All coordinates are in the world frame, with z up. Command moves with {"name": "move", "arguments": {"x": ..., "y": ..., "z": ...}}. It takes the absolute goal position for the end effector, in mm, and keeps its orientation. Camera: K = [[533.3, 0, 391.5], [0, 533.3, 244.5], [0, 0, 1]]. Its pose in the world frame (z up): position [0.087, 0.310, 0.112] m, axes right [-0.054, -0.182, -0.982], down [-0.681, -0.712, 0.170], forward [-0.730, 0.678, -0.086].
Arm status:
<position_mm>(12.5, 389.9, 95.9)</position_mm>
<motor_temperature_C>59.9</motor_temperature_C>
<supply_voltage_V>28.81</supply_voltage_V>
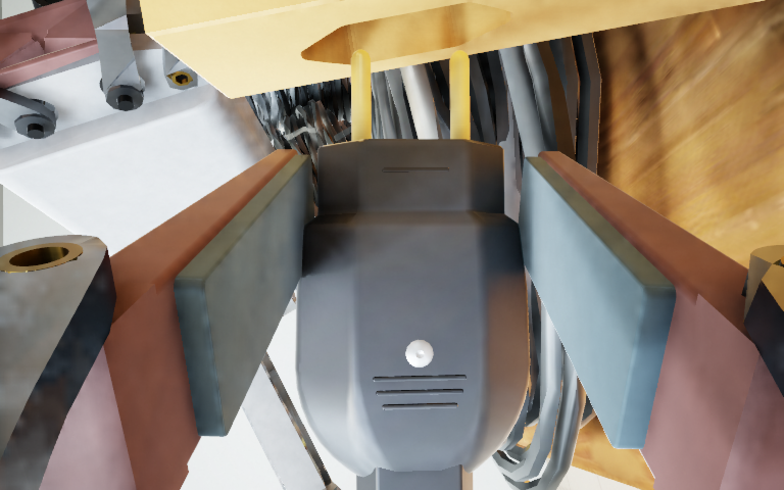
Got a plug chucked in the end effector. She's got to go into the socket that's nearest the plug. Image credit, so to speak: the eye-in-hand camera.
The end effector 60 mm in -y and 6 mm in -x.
{"name": "move", "arguments": {"x": 6.5, "y": 329.9, "z": 95.9}}
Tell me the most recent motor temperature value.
59.9 C
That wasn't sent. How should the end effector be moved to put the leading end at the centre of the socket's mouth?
{"name": "move", "arguments": {"x": 14.2, "y": 392.4, "z": 96.1}}
